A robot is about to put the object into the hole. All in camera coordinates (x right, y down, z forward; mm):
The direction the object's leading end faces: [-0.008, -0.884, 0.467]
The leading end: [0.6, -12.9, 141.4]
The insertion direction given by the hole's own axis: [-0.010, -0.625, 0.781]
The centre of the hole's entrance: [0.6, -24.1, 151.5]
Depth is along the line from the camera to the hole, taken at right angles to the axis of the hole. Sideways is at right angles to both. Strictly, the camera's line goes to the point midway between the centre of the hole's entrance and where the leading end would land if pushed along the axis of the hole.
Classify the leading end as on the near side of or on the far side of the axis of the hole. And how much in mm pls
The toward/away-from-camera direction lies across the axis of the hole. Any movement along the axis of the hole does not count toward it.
Far side, 2.5 mm
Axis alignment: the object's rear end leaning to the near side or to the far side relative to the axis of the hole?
Far side
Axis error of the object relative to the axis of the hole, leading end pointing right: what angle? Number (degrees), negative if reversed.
+0.6
